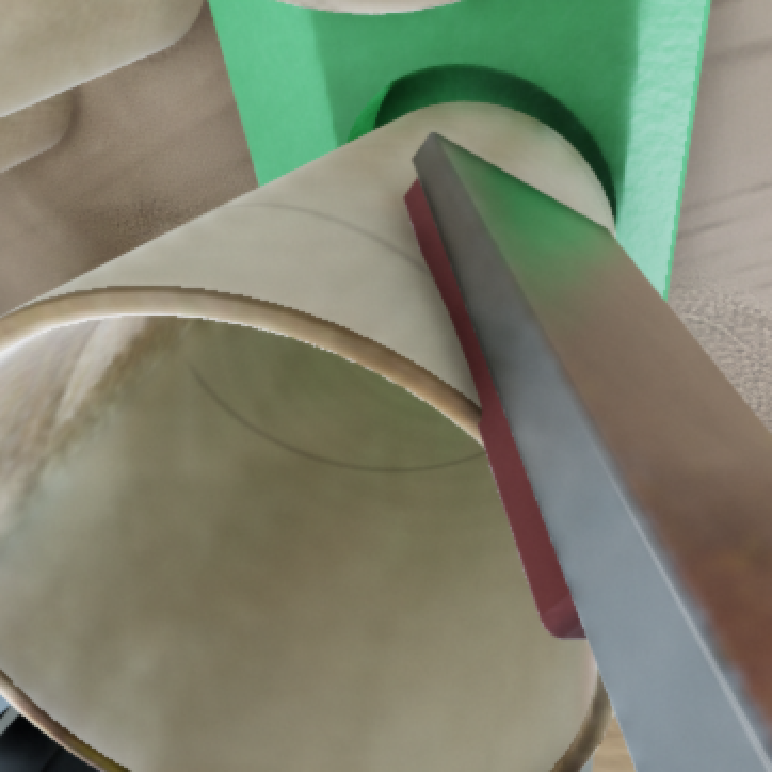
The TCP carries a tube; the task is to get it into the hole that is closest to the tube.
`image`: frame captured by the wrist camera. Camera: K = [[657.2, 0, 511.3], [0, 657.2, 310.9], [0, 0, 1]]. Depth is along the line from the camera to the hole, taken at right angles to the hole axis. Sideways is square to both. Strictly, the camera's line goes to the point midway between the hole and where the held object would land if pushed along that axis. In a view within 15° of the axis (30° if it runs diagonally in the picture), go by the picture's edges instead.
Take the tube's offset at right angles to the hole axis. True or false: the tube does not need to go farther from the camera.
True

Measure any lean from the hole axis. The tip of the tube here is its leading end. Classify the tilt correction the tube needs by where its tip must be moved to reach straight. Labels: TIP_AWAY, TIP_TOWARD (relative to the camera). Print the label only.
TIP_TOWARD

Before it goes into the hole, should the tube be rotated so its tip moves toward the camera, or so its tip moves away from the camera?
It should be rotated so its tip moves toward the camera.

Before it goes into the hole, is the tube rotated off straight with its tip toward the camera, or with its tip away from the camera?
It's rotated with its tip away from the camera.

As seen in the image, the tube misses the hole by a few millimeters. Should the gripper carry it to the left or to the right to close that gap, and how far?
To the left, 3.9 mm

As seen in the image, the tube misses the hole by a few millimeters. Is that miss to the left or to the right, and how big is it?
To the right, 3.9 mm
